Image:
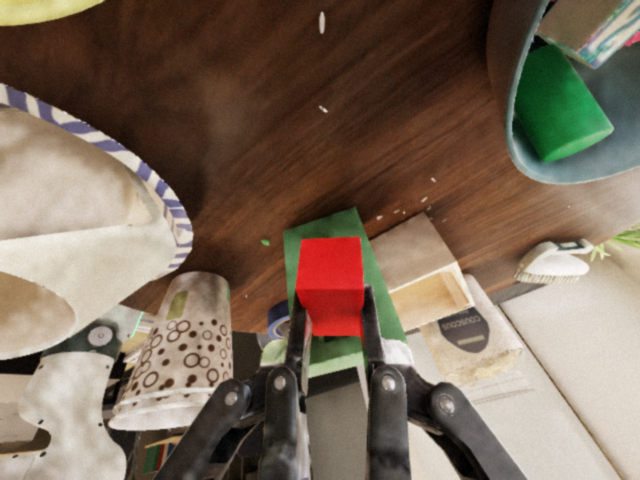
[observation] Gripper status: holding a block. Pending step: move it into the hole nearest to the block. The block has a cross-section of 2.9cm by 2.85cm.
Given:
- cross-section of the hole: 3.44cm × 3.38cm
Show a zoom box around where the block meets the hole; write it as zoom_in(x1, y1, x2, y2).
zoom_in(270, 240, 450, 420)
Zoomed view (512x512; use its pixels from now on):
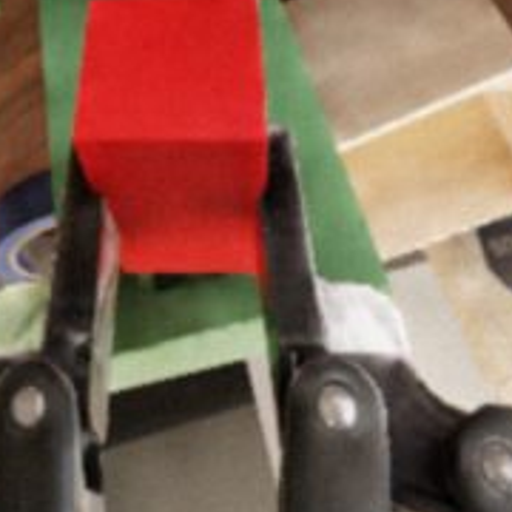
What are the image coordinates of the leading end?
[191, 209]
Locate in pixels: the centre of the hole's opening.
[197, 206]
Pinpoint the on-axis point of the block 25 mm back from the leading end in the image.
[184, 158]
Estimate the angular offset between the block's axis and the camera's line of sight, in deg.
23
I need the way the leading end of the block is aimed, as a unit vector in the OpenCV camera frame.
[0.11, 0.64, 0.76]
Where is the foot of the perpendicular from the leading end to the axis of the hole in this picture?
[187, 191]
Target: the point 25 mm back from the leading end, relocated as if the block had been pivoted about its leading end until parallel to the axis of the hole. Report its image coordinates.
[160, 163]
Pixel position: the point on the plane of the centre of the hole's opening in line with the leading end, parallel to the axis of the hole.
[200, 223]
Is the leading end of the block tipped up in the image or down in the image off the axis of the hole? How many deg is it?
1° down
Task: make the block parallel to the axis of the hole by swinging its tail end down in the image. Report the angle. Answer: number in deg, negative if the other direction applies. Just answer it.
+1
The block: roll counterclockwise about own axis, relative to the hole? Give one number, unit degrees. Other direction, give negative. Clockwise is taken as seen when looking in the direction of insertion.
-12
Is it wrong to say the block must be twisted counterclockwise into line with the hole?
No
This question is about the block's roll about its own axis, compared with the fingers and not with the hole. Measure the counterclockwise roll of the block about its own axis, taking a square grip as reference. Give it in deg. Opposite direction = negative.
-1
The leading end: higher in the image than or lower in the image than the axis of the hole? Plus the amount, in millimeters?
4.3 mm lower
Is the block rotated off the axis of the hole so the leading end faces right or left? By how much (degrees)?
11° left
